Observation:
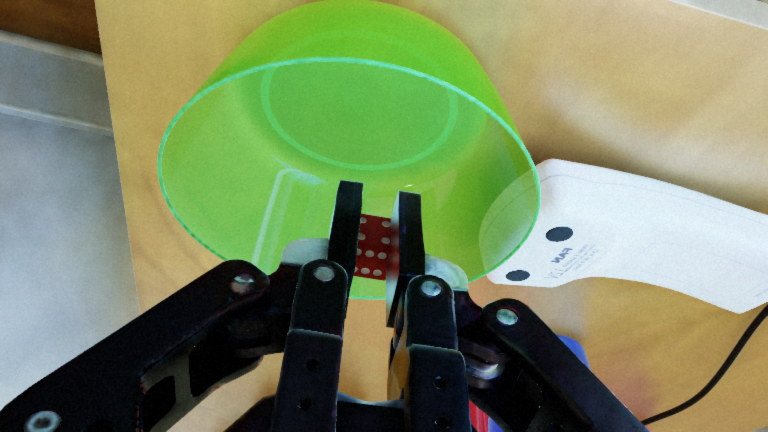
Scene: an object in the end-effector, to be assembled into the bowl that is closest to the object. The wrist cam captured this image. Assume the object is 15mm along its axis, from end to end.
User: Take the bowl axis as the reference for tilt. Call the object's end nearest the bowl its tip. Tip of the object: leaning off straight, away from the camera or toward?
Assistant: Away
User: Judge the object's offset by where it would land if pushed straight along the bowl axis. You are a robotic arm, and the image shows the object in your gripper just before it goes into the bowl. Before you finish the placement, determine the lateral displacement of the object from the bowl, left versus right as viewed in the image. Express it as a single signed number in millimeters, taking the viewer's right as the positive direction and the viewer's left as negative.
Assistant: +7.1 mm
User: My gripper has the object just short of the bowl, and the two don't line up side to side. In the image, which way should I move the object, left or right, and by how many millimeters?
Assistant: Left, 7.1 mm
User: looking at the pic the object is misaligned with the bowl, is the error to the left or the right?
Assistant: to the right
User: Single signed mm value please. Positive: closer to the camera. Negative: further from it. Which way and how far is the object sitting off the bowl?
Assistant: -6.4
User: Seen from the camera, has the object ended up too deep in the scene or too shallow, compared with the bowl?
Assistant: Too deep
